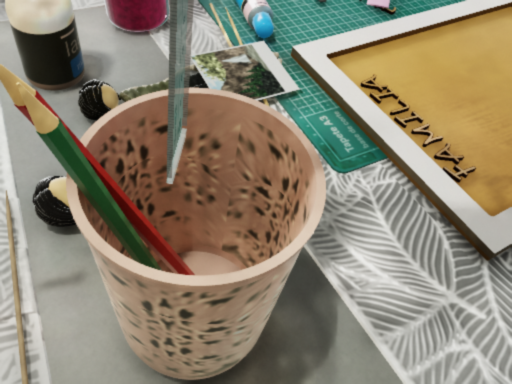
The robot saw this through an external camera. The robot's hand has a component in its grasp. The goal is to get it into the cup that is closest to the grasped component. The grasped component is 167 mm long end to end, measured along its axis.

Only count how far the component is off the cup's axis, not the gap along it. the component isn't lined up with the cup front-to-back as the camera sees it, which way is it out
back, away from the camera

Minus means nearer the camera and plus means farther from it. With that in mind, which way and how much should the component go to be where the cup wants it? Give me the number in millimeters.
-3.4 mm

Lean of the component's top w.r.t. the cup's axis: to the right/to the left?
right

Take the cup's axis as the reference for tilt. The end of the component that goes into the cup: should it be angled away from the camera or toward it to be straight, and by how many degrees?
Away from the camera, 6°

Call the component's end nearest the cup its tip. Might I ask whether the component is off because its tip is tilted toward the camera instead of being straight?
Yes

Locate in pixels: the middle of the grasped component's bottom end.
x=177, y=159

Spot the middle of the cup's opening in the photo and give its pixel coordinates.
x=200, y=170

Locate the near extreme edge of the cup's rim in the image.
x=201, y=275

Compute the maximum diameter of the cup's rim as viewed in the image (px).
238

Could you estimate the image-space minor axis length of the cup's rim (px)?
182

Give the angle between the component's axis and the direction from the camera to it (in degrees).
49

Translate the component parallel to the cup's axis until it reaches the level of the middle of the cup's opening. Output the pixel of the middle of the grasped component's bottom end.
x=177, y=163

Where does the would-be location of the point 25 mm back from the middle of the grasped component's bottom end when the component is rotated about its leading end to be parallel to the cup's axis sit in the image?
x=176, y=107
